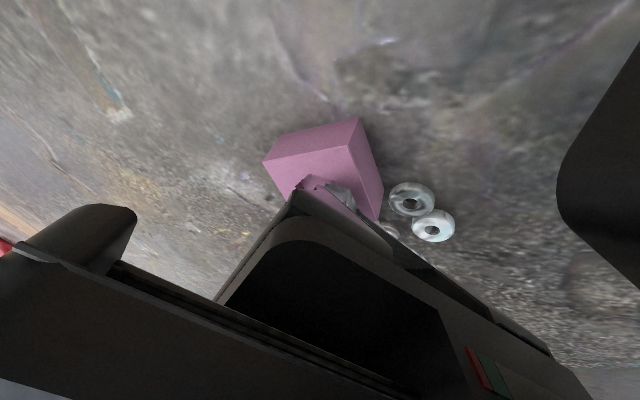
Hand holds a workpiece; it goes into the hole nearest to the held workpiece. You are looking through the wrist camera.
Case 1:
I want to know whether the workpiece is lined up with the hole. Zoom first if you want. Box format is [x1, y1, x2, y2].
[270, 130, 410, 270]
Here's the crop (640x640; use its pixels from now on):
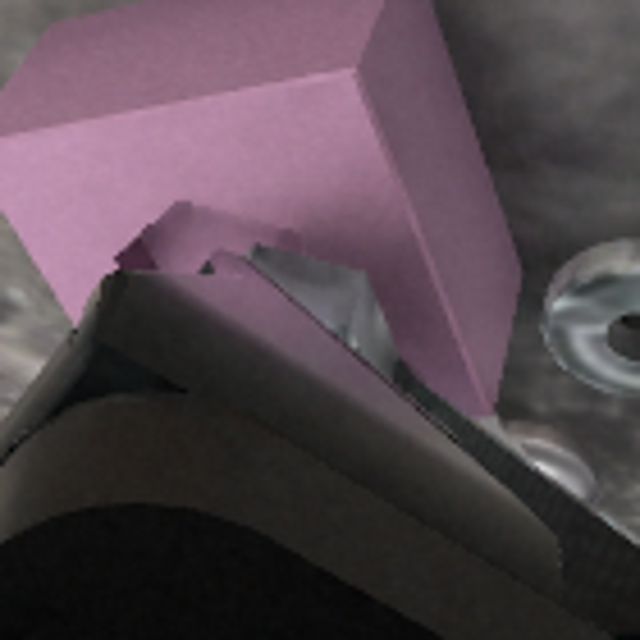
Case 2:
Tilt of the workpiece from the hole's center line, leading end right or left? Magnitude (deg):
1° left
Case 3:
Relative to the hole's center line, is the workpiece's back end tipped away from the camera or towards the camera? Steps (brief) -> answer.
Leading end at [296, 323]
10 mm back along its center line: [275, 389]
If it were straight, that would be at [270, 394]
The difference has a component of 5.9 px towards the camera
At about 6.55 px/mm, that's 5.9 / 6.55 = 0.9 mm
Its back end leans asin(0.9 / 10) = 5° that way, so its leading end points away from the camera
Answer: towards
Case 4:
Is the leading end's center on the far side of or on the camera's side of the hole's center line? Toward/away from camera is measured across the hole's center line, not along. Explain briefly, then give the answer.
Leading end at [296, 323], hole at [226, 291]
Gap along the axis ≈ 2.7 mm
Pushed straight in, it lands at [303, 305]
Its miss has a component of 16.1 px towards the camera
Scale that way ≈ 6.53 px/mm
Offset = 16.1 / 6.53 = 2.5 mm
Answer: camera's side
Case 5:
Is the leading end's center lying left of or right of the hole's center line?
right
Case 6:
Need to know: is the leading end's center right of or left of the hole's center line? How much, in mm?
8.0 mm right
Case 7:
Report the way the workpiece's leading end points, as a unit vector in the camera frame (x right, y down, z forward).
[0.25, -0.64, 0.73]
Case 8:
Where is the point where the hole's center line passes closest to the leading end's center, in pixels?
[219, 309]
